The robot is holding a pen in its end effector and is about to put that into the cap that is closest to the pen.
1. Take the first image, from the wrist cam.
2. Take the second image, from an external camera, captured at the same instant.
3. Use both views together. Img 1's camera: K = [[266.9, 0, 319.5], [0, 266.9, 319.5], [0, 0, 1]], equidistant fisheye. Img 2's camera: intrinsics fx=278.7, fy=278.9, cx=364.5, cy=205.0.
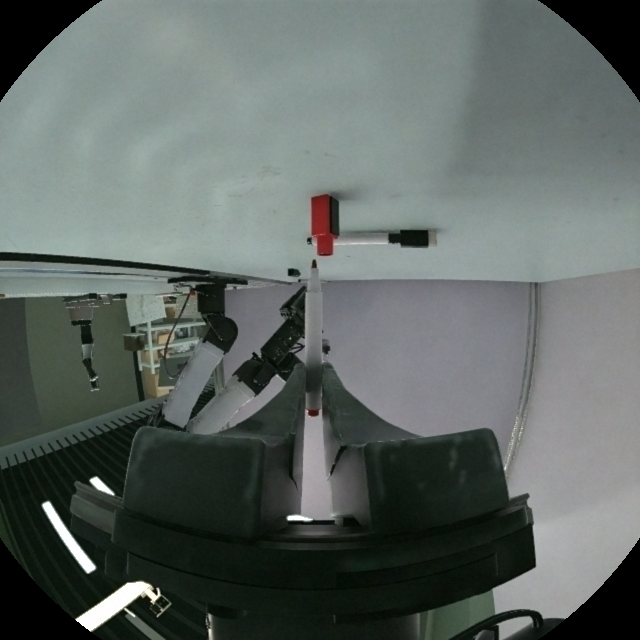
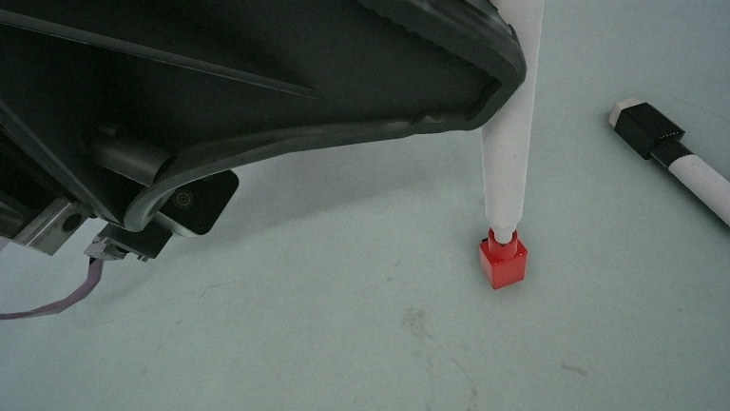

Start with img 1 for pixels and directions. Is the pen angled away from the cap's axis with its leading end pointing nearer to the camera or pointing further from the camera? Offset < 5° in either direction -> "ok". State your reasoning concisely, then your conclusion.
If it were straight, the pen would be seen about 81° from end-on
It's seen about 81° from end-on
Its back end leans 81 - 81 = 0°
So: ok

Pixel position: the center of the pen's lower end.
[314, 259]

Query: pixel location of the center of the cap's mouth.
[325, 254]

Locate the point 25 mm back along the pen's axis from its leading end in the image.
[313, 304]

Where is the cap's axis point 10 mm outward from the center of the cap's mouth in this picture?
[325, 272]

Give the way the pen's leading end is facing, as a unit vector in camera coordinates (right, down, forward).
[0.01, -1.00, -0.07]

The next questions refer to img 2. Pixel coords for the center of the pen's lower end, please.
[503, 245]

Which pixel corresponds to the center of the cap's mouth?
[502, 233]

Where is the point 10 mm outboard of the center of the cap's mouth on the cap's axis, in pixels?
[502, 217]

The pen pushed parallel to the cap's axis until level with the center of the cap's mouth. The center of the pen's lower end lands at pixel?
[502, 248]

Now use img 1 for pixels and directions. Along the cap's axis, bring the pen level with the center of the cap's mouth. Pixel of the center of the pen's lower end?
[314, 254]

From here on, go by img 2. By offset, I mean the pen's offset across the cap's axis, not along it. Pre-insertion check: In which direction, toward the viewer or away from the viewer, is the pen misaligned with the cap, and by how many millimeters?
Toward the viewer, 5.9 mm

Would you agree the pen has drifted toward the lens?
Yes
